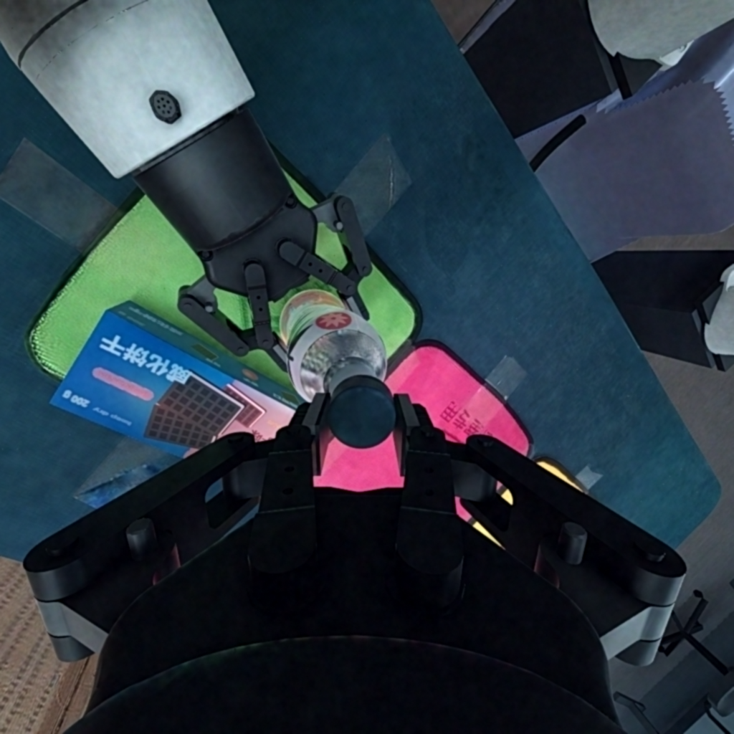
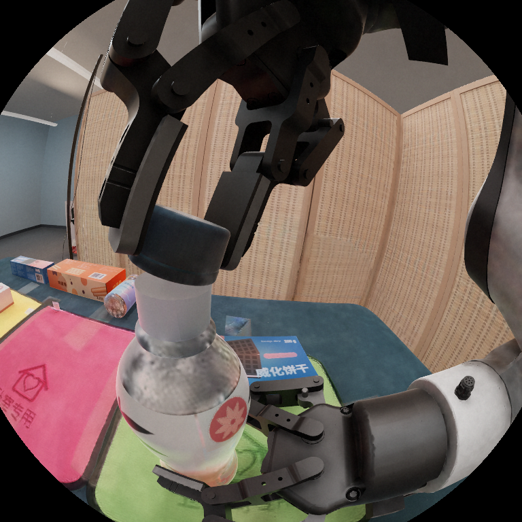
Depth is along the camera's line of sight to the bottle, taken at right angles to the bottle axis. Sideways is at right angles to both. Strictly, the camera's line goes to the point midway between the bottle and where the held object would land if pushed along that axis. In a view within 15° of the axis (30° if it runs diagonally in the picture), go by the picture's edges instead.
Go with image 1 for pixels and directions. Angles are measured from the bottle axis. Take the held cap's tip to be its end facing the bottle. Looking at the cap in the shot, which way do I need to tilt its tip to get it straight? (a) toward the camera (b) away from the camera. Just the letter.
a
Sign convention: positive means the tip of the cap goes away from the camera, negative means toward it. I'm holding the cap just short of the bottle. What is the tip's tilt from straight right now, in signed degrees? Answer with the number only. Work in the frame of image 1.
11
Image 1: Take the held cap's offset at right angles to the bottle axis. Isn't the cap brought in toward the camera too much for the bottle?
No
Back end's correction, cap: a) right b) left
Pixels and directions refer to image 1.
a
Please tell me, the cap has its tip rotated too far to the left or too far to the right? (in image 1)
Too far to the right.
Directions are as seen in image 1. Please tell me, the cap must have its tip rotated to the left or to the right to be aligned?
To the left.
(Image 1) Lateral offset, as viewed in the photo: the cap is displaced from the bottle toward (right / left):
Left
